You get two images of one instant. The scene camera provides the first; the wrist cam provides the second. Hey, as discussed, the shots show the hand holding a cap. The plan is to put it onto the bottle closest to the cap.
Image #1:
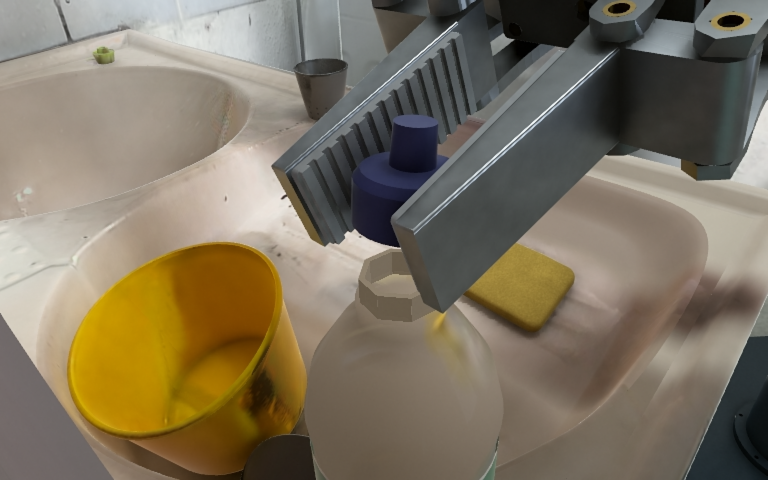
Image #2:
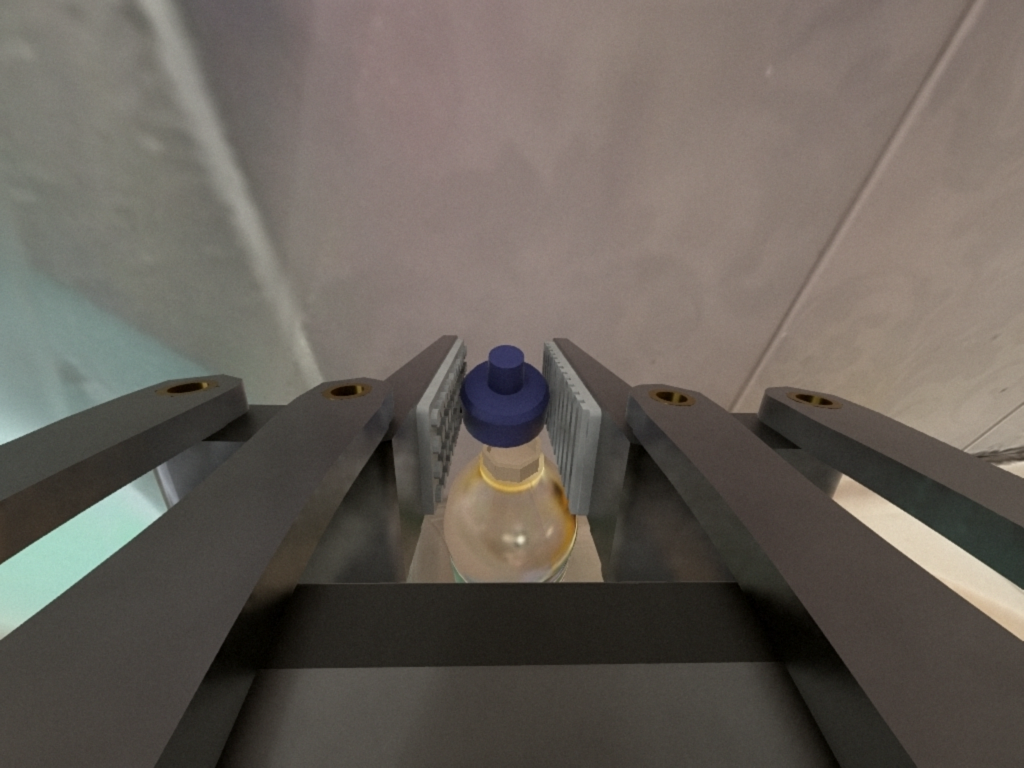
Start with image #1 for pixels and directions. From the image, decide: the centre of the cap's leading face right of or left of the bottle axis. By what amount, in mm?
right, 2.2 mm
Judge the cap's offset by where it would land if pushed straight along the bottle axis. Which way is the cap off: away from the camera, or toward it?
toward
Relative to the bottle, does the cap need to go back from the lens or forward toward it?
Back from the lens, 1.5 mm.
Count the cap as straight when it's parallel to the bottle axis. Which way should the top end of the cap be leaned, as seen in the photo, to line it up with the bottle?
Left
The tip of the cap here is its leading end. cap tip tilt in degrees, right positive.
-4
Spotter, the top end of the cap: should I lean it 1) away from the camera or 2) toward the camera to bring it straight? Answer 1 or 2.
2
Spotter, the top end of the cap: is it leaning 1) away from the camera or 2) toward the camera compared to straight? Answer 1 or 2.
1
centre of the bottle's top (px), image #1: [400, 271]
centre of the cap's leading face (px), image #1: [409, 220]
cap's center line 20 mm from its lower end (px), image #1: [415, 130]
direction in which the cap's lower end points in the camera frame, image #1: [-0.04, 0.88, 0.47]
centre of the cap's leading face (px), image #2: [504, 412]
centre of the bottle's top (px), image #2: [512, 444]
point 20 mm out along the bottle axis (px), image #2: [513, 398]
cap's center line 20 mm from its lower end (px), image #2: [506, 362]
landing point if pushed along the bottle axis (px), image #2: [504, 446]
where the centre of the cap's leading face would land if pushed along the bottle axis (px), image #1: [409, 275]
